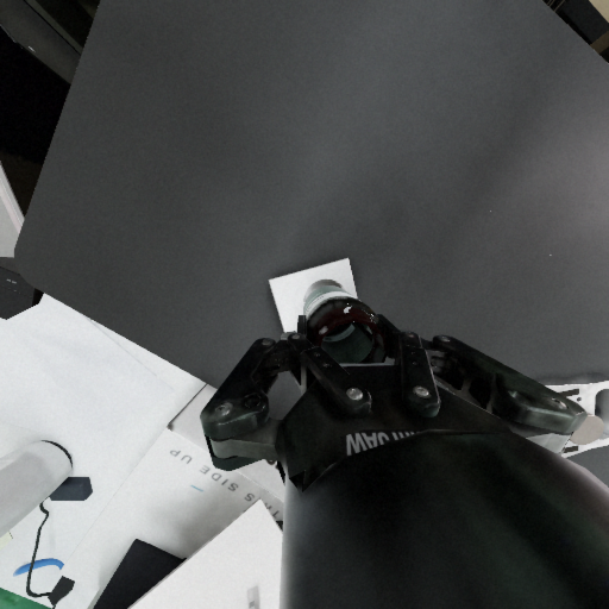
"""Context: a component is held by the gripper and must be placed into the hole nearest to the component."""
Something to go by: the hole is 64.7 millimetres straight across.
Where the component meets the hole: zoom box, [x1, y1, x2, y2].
[270, 230, 390, 350]
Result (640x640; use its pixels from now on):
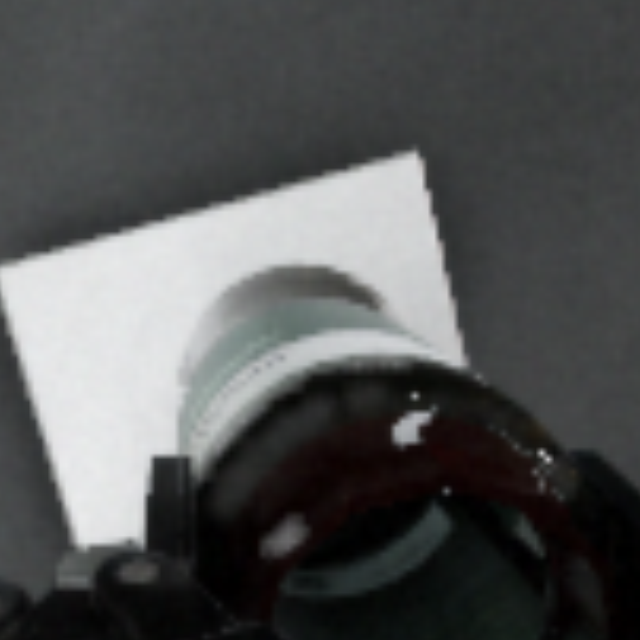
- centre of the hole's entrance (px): (298, 383)
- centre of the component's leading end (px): (309, 427)
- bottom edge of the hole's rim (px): (295, 498)
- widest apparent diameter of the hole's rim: 239 px
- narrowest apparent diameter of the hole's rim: 232 px
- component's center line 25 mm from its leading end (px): (325, 457)
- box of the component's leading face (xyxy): [183, 302, 435, 545]
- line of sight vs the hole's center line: 11°
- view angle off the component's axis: 17°
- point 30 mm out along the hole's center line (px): (312, 403)
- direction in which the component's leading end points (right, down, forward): [-0.01, -0.23, 0.97]
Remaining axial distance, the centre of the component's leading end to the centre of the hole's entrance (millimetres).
Can't tell exactly from nearly end-on: roughly 9 to 36 mm. A look from the side would settle it.
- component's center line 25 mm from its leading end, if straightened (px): (323, 451)
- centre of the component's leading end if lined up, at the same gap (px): (313, 404)
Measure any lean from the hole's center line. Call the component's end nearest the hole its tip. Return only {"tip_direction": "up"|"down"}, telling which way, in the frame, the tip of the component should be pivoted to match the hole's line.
{"tip_direction": "down"}
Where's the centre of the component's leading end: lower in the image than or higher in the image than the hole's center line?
lower
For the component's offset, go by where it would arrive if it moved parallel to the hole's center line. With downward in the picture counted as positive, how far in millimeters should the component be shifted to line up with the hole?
-5.5 mm
